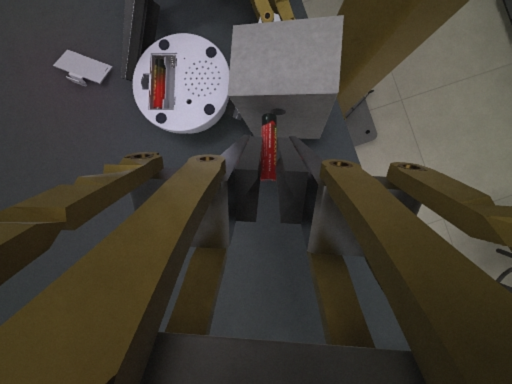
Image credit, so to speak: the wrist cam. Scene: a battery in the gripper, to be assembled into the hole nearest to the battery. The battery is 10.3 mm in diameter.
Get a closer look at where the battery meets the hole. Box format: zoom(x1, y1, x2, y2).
zoom(220, 70, 320, 170)
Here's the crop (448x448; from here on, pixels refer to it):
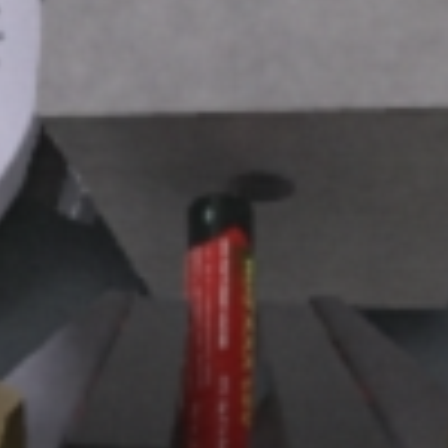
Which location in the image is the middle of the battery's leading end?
(220, 202)
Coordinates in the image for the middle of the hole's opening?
(259, 188)
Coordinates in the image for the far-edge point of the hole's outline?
(258, 202)
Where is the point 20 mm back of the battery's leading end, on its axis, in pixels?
(218, 331)
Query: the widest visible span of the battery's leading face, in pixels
68
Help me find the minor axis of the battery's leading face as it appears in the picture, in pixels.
33
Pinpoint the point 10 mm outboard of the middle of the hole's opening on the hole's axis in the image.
(255, 250)
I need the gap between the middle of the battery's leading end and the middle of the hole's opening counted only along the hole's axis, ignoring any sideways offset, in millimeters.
6
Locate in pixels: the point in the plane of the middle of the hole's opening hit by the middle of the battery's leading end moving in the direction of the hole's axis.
(223, 164)
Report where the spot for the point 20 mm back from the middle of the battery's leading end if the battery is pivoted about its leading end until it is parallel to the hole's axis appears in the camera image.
(210, 334)
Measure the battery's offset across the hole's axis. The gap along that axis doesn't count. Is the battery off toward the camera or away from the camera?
toward the camera
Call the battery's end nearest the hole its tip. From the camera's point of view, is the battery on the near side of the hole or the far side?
The near side.
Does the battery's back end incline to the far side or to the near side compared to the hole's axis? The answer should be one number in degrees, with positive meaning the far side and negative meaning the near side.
-5
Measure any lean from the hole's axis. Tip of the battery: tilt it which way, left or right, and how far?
3° to the right
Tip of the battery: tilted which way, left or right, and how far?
3° to the left
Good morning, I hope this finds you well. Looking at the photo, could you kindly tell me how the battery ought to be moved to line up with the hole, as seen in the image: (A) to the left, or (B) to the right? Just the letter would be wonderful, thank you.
B
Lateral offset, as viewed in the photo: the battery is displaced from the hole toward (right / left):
Left
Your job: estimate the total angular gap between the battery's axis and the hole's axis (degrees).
6
